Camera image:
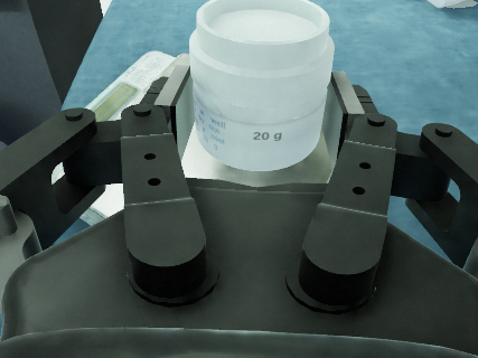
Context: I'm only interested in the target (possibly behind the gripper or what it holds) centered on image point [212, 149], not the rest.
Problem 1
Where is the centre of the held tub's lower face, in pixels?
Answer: [257, 131]

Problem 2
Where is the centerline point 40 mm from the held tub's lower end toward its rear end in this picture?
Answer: [262, 38]

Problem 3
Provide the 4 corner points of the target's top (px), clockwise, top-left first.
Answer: [50, 179], [182, 50], [360, 111], [266, 303]

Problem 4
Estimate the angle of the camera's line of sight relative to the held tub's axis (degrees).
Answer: 51 degrees

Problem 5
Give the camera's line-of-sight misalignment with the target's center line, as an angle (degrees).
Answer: 39 degrees

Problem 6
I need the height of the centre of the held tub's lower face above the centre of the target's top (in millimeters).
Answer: 17.5 mm

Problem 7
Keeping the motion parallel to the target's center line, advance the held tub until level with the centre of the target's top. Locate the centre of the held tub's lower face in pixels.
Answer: [256, 158]

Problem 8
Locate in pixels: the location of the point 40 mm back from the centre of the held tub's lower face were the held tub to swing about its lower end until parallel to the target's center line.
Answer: [260, 50]

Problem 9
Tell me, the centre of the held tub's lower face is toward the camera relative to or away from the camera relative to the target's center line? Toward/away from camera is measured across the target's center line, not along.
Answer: toward

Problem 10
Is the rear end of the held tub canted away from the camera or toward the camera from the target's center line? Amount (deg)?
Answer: away, 10 degrees

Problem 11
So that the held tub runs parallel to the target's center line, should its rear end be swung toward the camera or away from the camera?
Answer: toward

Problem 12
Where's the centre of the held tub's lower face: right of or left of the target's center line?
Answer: right

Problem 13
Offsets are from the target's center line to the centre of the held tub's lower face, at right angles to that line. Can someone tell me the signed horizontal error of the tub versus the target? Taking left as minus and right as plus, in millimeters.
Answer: +18.4 mm

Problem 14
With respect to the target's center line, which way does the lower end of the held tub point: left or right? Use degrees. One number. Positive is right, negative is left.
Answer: -1

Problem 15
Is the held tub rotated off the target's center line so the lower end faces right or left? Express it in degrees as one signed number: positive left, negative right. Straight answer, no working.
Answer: 1

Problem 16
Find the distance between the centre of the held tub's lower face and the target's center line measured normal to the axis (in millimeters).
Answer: 19.4 mm
